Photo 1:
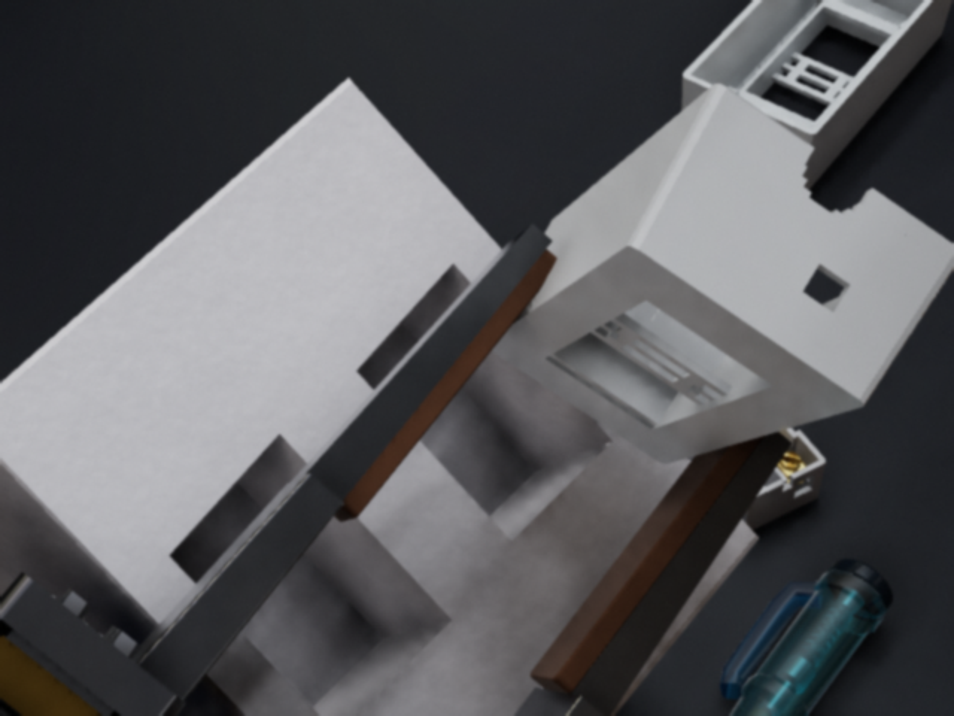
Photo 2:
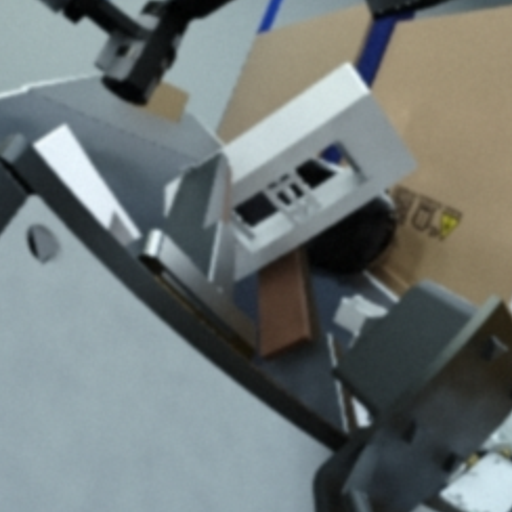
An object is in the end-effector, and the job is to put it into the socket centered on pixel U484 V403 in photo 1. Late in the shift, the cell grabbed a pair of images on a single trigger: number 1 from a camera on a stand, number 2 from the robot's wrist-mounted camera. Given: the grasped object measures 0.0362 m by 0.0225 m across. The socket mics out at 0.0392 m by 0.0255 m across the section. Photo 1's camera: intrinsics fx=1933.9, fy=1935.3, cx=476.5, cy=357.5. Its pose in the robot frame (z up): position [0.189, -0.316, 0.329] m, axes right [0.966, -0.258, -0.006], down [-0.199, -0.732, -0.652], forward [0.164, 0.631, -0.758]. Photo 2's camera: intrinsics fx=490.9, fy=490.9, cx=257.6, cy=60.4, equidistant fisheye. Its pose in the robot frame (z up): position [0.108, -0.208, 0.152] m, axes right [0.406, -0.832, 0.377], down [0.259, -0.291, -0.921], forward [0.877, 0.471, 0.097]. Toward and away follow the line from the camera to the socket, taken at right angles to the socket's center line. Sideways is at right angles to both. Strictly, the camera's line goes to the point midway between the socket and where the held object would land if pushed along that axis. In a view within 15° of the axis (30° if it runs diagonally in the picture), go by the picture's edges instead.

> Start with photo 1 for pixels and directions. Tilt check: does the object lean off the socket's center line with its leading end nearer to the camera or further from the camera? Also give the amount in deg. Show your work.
Leading end at (609, 345)
50 mm back along its center line: (717, 288)
If it were straight, that would be at (788, 258)
The difference has a component of 70.8 px nearer to the camera
At about 6.21 px/mm, that's 70.8 / 6.21 = 11.4 mm
Its rear end leans asin(11.4 / 50) = 13° that way, so its leading end points further from the camera
Answer: Further, 13°
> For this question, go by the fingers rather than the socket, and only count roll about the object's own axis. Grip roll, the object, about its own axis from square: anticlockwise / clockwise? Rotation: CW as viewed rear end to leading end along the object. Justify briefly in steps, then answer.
Across its leading end, its midline runs from (512, 281) to (704, 409)
Square in the fingers, that would run from (520, 270) to (697, 419)
So it's rolled about 6° anticlockwise
Answer: Anticlockwise
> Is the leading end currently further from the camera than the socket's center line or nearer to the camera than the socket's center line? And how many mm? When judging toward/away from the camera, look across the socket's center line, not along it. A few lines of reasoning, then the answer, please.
Photo 1: leading end at (609, 345), socket at (484, 403)
Photo 2: leading end at (195, 238), socket at (143, 268)
Let g be the gap along the axis, d the offset away from photo 1's camera, and s the offset downward in photo 1
s ≈ 0.4 mm
In photo 1 it looks 21.3 mm out along the axis: 0.46 g + 0.89 d = 21.3
In photo 2 it looks 21.4 mm out along the axis: 0.95 g + 0.31 d + 0.01 s = 21.4
Solving: g = 17.7 mm, d = 14.8 mm
Answer: Further, 14.8 mm
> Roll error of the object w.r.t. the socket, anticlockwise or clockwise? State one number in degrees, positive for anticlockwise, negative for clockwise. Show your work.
Across its leading end, its midline runs from (512, 281) to (704, 409)
Matched to the socket, that would run from (528, 261) to (689, 429)
So it's rolled about 13° anticlockwise
Answer: 13
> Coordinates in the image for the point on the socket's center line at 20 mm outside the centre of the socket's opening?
(540, 376)
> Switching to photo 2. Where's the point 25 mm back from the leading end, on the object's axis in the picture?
(253, 202)
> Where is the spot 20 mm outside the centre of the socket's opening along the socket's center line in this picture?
(194, 239)
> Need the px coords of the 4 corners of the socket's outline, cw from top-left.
(114, 209), (177, 294), (176, 331), (102, 236)
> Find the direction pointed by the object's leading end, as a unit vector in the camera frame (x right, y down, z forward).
[-0.81, 0.58, 0.12]
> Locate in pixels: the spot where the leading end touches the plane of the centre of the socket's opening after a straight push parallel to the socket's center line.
(154, 262)
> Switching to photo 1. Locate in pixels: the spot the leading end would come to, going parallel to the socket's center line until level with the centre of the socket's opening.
(557, 370)
